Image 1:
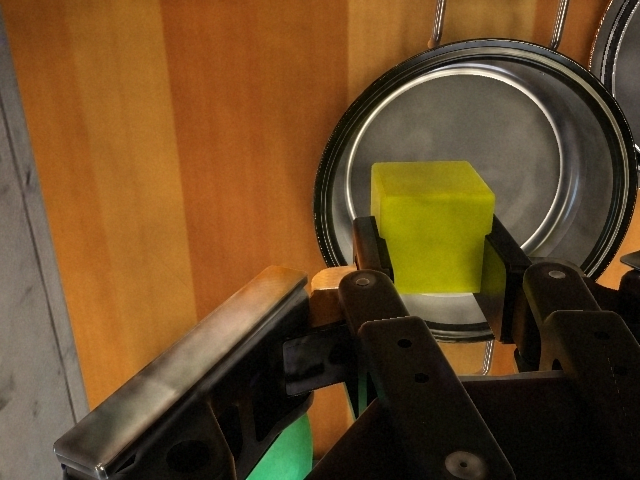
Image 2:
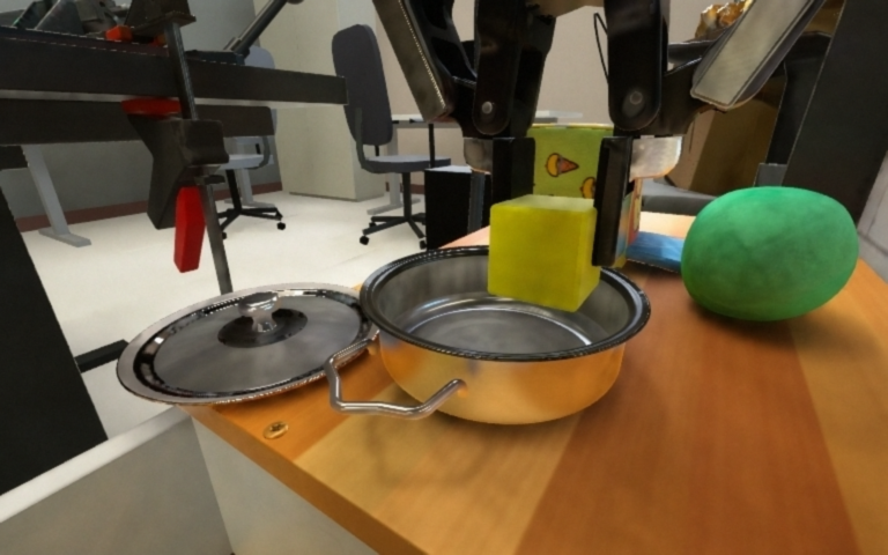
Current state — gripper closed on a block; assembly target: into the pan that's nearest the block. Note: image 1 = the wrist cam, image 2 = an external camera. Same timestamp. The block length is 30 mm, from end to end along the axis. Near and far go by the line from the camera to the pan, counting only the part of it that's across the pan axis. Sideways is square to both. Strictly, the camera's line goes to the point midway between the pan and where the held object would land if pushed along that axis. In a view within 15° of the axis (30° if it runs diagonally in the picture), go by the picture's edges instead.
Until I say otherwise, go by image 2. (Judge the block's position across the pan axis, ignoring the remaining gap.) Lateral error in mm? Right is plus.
16 mm
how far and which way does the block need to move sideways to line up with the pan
16 mm left
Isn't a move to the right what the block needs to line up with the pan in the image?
No
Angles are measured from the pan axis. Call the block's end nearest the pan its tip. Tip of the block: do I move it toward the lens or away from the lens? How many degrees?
Away from the lens, 2°
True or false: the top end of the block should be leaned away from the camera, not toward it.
False
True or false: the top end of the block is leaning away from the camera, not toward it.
True
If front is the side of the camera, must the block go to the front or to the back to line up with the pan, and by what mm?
To the back, 8 mm.
